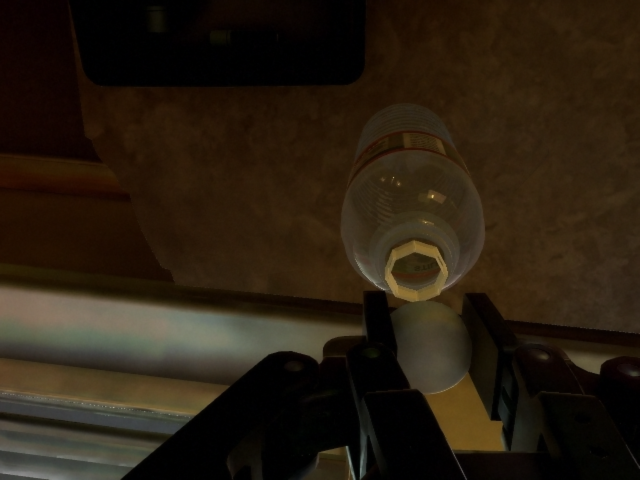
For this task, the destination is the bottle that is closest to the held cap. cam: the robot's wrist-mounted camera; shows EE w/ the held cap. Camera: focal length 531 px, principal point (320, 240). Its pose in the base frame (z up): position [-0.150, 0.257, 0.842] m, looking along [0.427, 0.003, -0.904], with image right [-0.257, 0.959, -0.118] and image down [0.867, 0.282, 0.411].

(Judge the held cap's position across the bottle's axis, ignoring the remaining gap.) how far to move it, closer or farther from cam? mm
closer, 6.3 mm

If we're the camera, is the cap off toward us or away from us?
away from us

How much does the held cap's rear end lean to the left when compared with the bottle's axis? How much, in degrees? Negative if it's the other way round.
-6

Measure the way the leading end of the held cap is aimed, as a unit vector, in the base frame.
[0.12, -0.06, -0.99]

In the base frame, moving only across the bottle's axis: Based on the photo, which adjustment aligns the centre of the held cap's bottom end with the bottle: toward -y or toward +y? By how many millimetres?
-y, 2.6 mm

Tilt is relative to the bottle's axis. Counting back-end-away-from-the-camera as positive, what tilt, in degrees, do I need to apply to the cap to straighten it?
5 degrees

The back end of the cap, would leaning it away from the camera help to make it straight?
Yes

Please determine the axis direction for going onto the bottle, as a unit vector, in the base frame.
[0.00, 0.00, -1.00]

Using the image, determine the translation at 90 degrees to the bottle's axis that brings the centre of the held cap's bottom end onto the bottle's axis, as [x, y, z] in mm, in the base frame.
[-5.8, -2.6, 0.0]

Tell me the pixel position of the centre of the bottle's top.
(416, 276)

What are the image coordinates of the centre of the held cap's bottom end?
(422, 340)

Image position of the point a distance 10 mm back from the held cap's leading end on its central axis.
(427, 356)

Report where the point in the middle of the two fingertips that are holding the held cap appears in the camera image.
(421, 319)

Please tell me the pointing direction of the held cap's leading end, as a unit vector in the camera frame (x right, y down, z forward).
[0.03, -0.32, 0.95]

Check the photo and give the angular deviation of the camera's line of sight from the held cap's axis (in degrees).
30 deg

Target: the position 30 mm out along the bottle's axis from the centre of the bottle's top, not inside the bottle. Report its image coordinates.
(420, 321)

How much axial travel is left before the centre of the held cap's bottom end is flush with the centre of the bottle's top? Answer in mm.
31.1 mm

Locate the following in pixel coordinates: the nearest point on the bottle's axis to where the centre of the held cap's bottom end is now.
(420, 323)

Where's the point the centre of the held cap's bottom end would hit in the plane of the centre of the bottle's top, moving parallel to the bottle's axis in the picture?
(417, 291)
